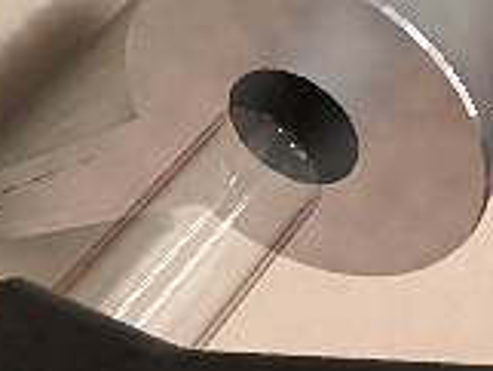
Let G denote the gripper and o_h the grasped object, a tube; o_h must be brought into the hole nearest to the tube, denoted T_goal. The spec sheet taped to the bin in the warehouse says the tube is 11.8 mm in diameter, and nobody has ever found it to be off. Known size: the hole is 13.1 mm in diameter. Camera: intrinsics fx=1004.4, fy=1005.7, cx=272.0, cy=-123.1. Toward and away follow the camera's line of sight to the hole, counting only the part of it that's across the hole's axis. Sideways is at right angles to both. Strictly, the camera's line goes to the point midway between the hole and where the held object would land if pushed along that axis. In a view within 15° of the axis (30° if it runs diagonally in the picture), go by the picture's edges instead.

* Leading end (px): (266, 160)
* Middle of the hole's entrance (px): (291, 128)
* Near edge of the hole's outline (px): (319, 86)
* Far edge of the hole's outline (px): (266, 166)
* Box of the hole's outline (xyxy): [228, 69, 359, 184]
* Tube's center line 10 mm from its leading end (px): (199, 238)
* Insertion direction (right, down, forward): [0.44, -0.46, 0.77]
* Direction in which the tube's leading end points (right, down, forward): [0.56, -0.45, 0.70]
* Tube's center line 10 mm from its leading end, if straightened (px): (213, 242)
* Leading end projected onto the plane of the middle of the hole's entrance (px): (280, 140)
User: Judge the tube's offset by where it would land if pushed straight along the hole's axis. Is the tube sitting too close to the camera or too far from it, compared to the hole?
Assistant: Too far
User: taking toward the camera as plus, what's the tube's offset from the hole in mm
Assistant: -2.3 mm
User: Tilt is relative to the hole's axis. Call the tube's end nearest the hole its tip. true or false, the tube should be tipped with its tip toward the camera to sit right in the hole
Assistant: false
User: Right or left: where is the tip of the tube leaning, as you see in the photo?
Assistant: right
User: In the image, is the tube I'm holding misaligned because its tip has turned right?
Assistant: Yes
